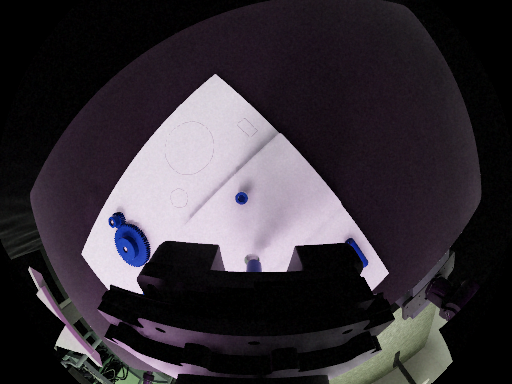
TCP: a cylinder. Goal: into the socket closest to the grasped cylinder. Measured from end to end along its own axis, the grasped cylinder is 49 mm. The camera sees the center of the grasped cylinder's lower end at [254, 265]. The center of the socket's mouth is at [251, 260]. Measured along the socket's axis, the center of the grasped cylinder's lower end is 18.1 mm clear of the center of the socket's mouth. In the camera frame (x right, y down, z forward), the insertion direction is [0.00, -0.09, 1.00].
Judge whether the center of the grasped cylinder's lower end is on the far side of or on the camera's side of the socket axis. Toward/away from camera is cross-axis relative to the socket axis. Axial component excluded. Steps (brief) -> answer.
Leading end at [254, 265], socket at [251, 260]
Gap along the axis ≈ 18.1 mm
Pushed straight in, it lands at [254, 258]
Its miss has a component of 2.4 px towards the camera
Scale that way ≈ 0.78 px/mm
Offset = 2.4 / 0.78 = 3.1 mm
So: camera's side
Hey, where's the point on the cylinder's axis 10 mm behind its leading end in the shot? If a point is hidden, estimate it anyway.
[254, 270]
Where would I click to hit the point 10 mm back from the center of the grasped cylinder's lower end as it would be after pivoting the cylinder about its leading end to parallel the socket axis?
[253, 270]
